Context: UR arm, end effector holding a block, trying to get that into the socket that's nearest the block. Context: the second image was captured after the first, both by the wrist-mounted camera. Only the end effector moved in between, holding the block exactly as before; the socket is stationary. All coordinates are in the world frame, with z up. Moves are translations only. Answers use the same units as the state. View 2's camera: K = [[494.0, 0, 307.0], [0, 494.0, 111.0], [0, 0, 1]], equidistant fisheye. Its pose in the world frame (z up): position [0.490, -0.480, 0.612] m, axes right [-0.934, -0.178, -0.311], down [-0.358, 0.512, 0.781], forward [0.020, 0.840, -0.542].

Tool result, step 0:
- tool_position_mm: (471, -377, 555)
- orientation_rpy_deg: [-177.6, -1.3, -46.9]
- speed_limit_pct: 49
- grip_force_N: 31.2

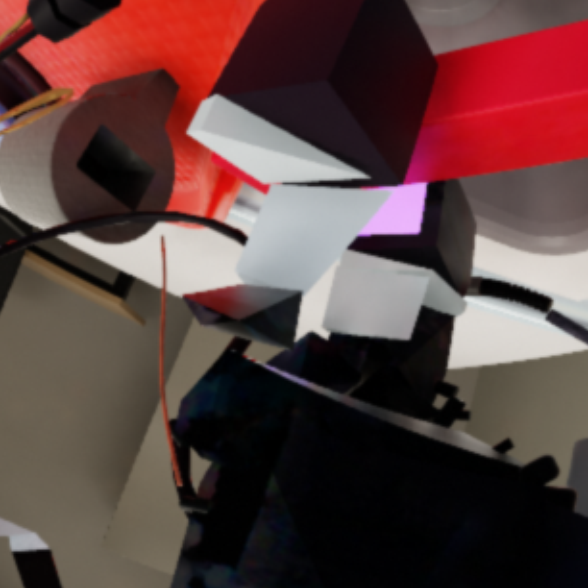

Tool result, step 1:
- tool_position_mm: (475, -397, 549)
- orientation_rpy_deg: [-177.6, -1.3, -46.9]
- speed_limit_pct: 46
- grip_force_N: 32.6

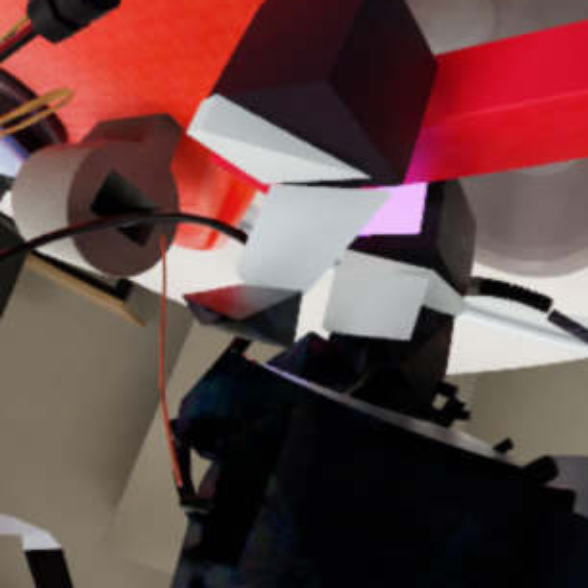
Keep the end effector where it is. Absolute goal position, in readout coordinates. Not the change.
(475, -397, 549)

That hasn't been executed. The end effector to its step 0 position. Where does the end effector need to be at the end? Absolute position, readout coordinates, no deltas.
(471, -377, 555)
